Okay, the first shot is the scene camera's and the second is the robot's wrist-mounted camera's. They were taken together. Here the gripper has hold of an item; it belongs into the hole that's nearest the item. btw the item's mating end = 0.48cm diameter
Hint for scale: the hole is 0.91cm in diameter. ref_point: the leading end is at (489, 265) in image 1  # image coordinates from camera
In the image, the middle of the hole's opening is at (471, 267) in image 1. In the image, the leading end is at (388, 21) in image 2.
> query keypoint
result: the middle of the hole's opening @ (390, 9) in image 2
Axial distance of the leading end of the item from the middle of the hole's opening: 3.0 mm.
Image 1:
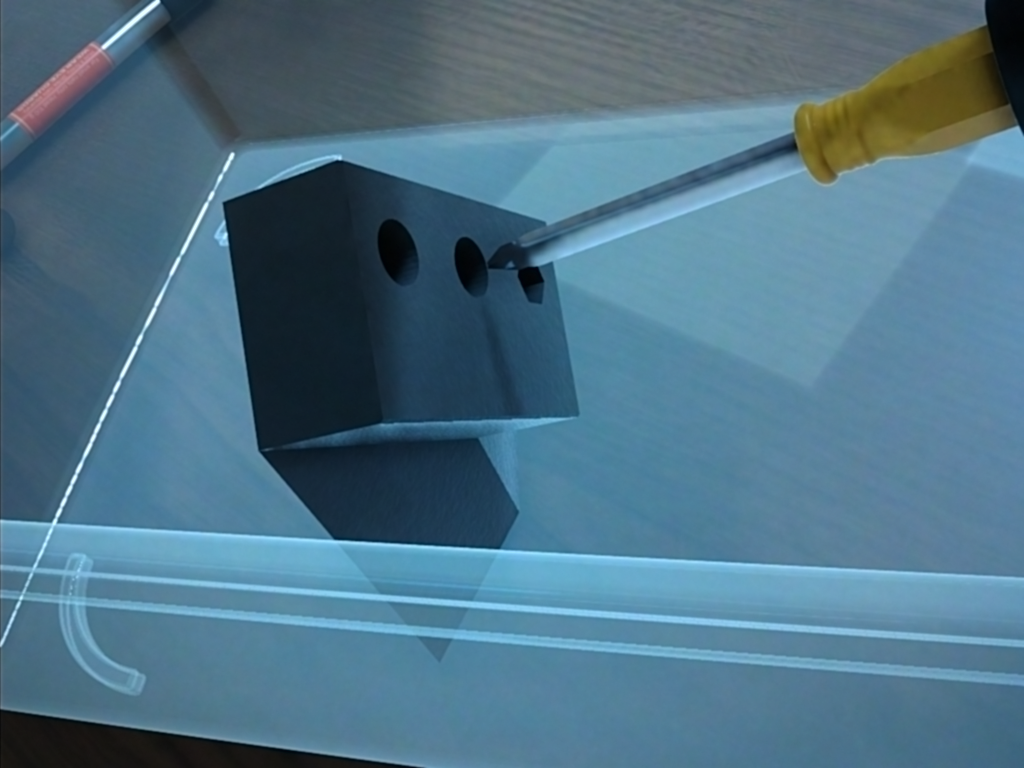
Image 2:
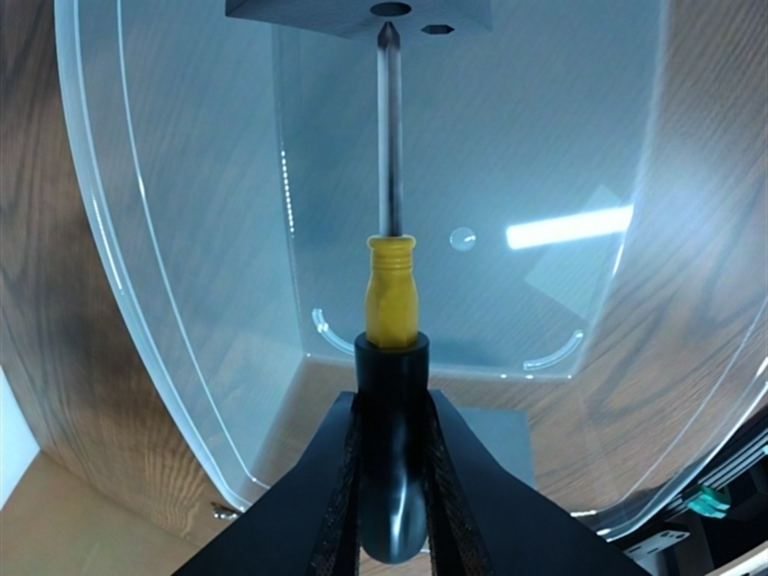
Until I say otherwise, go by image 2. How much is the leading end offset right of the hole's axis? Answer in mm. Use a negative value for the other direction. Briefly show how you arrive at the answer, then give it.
Leading end at (388, 21), hole at (390, 9)
Gap along the axis ≈ 3.0 mm
Pushed straight in, it lands at (388, 10)
Its miss has a component of 2.6 px left
Scale that way ≈ 4.58 px/mm
Offset = 2.6 / 4.58 = 0.6 mm
Answer: -0.6

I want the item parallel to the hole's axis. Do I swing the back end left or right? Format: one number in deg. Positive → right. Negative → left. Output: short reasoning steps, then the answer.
Leading end at (388, 21)
50 mm back along its center line: (391, 244)
If it were straight, that would be at (395, 241)
The difference has a component of 3.3 px left
At about 4.57 px/mm, that's 3.3 / 4.57 = 0.7 mm
Its back end leans asin(0.7 / 50) = 1° that way, so its leading end points right
Answer: +1
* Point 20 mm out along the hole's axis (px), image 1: (594, 231)
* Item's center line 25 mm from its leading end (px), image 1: (640, 209)
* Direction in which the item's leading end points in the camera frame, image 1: [-0.81, 0.24, 0.53]
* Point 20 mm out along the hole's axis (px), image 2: (393, 92)
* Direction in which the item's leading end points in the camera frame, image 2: [-0.01, -0.97, -0.23]
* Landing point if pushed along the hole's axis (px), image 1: (471, 270)

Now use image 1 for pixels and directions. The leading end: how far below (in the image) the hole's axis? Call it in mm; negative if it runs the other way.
+0.5
